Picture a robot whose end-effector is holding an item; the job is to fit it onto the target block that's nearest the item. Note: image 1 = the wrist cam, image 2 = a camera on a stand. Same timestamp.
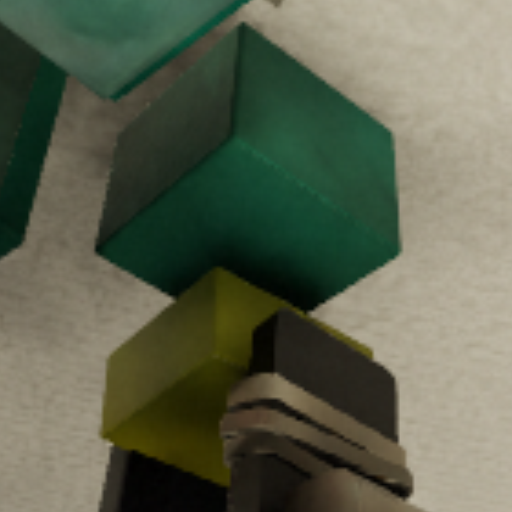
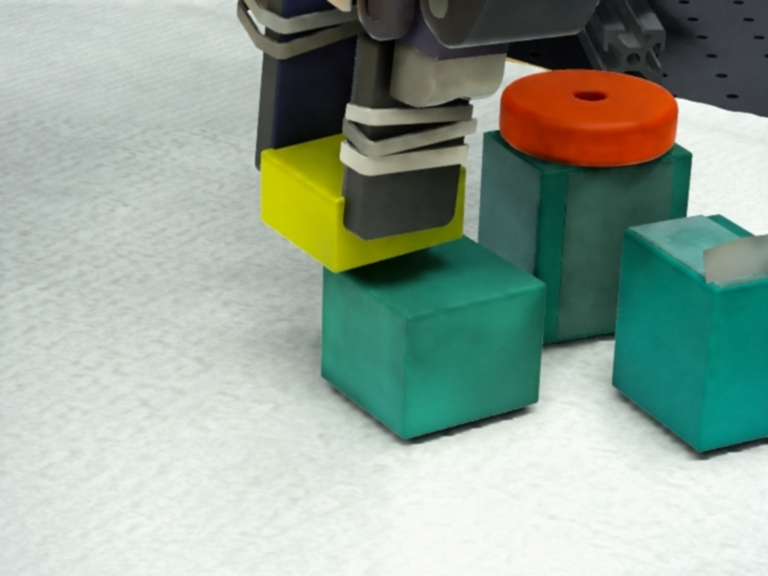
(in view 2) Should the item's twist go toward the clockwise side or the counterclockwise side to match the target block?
clockwise

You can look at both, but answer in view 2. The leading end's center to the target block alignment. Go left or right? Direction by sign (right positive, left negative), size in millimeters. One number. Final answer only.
14

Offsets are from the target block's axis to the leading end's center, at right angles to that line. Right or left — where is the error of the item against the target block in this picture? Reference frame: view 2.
Left

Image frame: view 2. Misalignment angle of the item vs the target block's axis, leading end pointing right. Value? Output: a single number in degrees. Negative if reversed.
0

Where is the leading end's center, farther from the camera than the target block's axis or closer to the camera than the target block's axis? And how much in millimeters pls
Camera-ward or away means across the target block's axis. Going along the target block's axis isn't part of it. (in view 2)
Farther, 4 mm

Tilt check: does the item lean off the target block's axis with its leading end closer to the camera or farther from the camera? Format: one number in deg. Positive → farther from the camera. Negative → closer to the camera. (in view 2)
3
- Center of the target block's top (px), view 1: (246, 255)
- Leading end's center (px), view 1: (239, 351)
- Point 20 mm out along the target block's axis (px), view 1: (237, 373)
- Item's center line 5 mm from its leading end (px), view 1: (239, 379)
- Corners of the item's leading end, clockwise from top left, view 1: (105, 354), (216, 262), (375, 347), (258, 424)
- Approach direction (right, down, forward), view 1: [0.08, -0.75, 0.66]
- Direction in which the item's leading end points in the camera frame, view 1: [0.03, -0.74, 0.68]
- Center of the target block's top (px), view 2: (433, 270)
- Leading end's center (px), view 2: (361, 230)
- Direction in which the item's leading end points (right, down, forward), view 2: [-0.03, 0.89, 0.46]
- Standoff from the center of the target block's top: 6 mm
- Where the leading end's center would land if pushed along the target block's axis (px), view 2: (360, 258)
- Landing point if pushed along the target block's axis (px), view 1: (242, 319)
